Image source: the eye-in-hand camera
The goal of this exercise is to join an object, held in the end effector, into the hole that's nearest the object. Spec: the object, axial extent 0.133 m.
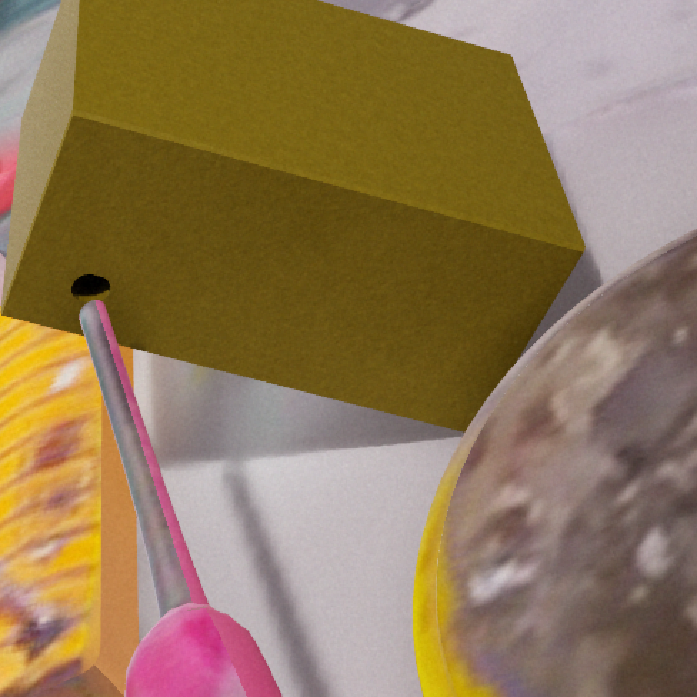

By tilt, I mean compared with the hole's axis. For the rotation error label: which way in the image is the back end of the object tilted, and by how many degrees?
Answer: Right, 13.1°
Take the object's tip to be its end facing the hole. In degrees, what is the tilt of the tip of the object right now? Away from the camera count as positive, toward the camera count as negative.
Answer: +4.1°
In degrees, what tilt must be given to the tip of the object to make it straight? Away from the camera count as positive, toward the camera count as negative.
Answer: -4.1°
